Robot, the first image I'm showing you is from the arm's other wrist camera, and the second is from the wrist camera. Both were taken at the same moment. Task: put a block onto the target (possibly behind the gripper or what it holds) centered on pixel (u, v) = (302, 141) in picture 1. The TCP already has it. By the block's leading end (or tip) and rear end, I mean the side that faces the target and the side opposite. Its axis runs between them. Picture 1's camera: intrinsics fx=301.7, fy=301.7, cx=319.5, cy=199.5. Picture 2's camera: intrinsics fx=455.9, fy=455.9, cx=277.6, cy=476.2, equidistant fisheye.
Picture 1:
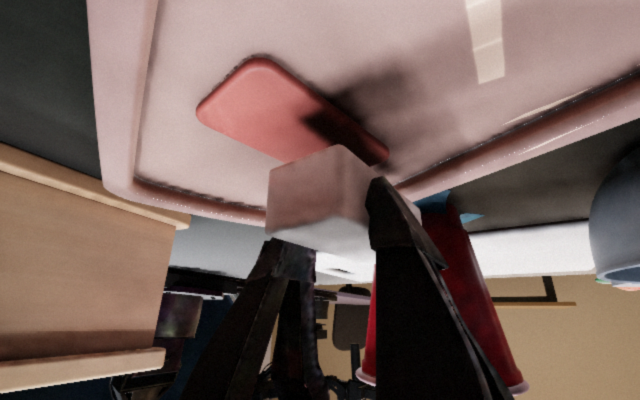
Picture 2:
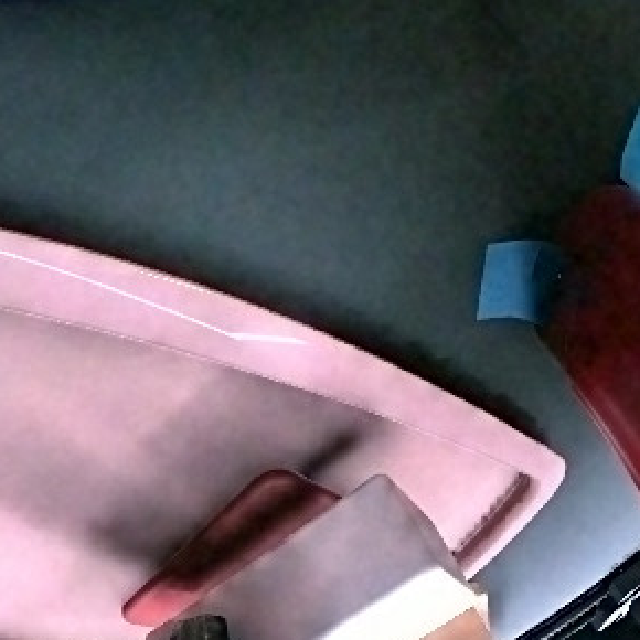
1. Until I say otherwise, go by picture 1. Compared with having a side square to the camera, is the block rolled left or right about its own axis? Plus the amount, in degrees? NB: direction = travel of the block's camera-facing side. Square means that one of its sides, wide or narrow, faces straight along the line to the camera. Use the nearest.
Left, 29°
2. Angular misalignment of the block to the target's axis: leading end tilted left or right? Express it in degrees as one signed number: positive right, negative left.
-1
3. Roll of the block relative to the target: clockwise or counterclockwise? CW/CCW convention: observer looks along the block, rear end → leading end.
Clockwise
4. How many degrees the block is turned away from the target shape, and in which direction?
7° clockwise
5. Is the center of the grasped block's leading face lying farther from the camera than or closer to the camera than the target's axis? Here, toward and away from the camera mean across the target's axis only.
Farther
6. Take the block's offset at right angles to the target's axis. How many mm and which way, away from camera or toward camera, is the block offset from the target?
9.8 mm away from the camera.
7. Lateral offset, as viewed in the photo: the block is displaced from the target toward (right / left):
Right
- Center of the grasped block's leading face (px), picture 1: (355, 189)
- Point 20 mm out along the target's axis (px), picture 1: (300, 185)
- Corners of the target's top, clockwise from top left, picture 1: (186, 119), (256, 56), (396, 159), (326, 184)
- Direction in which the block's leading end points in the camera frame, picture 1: [0.00, -0.93, 0.37]
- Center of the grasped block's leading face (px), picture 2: (283, 579)
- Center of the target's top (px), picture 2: (238, 575)
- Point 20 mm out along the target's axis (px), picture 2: (256, 634)
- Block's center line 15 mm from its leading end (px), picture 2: (302, 633)
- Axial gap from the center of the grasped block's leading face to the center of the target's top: 17.1 mm
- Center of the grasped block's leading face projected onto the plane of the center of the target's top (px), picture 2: (263, 524)
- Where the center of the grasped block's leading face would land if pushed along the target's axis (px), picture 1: (354, 153)
